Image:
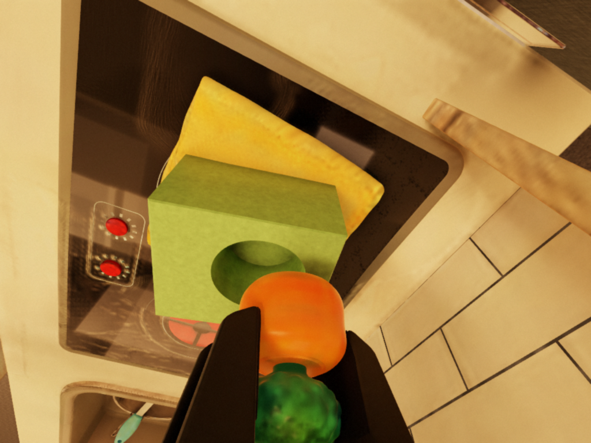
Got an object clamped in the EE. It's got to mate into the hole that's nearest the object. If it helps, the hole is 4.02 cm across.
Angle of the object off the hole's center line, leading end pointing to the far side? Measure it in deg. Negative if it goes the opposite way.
-10.9

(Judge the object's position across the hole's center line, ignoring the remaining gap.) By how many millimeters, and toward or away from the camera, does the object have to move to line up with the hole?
7.2 mm away from the camera.

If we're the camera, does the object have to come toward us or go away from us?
away from us
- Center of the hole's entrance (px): (258, 277)
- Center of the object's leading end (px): (292, 295)
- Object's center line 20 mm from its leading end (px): (290, 350)
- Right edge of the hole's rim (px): (305, 280)
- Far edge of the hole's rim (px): (257, 308)
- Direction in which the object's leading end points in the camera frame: [0.02, -0.71, 0.71]
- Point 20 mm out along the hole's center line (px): (252, 316)
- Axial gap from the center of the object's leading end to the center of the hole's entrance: 15.1 mm
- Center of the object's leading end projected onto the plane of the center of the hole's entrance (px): (292, 267)
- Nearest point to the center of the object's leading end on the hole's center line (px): (254, 305)
